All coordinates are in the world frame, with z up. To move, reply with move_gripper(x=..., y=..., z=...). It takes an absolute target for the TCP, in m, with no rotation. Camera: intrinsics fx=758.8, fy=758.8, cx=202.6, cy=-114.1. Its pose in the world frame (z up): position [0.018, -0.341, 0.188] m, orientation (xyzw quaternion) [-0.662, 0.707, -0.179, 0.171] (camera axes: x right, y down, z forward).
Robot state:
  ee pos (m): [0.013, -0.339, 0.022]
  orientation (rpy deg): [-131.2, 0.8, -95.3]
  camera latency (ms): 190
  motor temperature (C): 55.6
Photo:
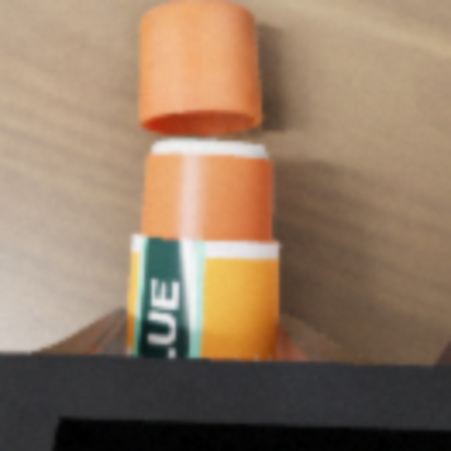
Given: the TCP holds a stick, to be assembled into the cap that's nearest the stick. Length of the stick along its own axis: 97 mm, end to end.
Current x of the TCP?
0.013 m

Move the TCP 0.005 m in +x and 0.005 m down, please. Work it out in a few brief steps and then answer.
Now at [0.013, -0.339, 0.022]
Move by [0.005, 0.000, -0.005]
x: 0.013 + 0.005 = 0.018
y: -0.339 + 0.000 = -0.339
z: 0.022 - 0.005 = 0.017
Answer: move_gripper(x=0.018, y=-0.339, z=0.017)
